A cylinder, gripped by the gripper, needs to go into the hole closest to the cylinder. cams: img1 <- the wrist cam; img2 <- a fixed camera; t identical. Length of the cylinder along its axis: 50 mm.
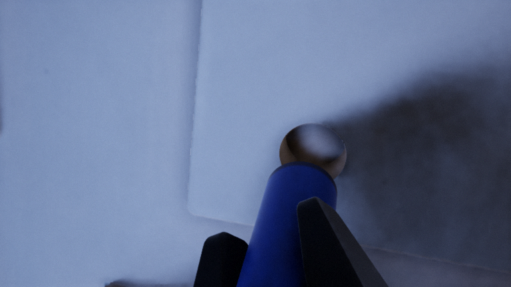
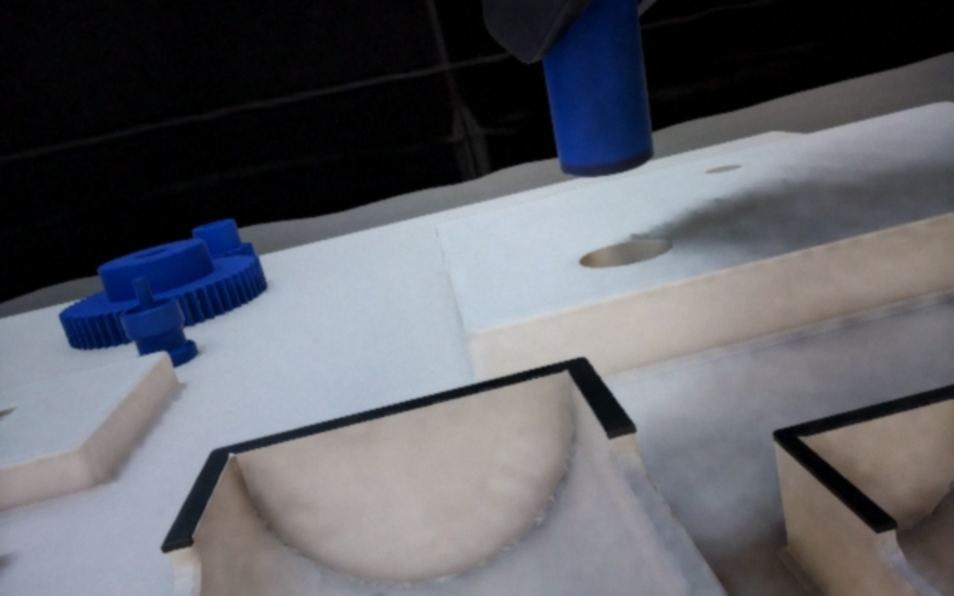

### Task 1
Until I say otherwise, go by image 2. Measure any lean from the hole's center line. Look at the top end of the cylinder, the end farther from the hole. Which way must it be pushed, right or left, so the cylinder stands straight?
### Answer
Left

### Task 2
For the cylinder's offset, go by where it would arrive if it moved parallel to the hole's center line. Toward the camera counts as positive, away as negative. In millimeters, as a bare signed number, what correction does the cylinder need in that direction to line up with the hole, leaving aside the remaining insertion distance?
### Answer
-2.6

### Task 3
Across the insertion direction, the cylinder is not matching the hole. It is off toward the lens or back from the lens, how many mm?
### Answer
Toward the lens, 2.6 mm.

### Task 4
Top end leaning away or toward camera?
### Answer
toward

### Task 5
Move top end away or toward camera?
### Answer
away
